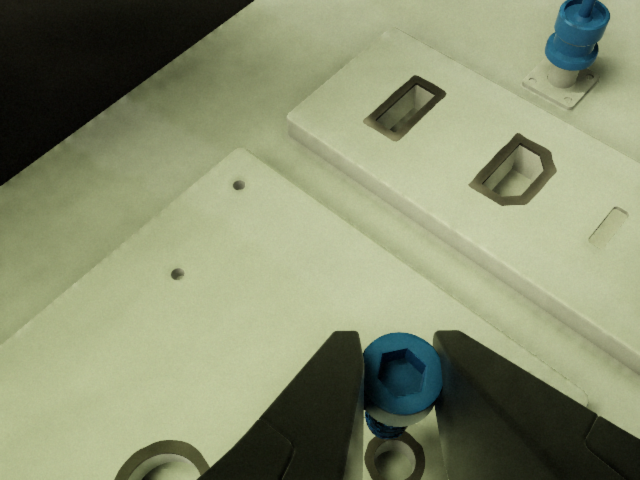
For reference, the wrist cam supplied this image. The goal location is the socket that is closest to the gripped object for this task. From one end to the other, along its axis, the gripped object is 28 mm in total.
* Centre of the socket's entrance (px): (394, 459)
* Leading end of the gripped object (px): (386, 416)
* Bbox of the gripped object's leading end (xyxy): [364, 395, 409, 439]
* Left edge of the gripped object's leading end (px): (364, 417)
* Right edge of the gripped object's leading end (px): (409, 416)
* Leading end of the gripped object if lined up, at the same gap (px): (401, 432)
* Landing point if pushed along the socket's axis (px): (382, 445)
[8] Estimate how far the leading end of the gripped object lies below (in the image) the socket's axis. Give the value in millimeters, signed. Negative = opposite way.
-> -3
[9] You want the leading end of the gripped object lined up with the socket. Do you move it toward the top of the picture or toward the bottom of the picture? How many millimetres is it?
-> Down, 3 mm
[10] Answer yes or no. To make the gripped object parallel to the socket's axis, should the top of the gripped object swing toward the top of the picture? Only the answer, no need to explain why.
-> Yes
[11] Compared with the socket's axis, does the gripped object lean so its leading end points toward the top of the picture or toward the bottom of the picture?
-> Up
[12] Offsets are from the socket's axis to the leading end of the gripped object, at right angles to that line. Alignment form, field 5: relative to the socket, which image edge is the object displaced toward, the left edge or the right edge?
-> Left edge
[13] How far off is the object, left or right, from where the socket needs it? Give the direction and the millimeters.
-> 2 mm left
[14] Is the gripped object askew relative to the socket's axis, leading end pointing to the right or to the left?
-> Left
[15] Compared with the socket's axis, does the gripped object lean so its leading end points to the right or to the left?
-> Left
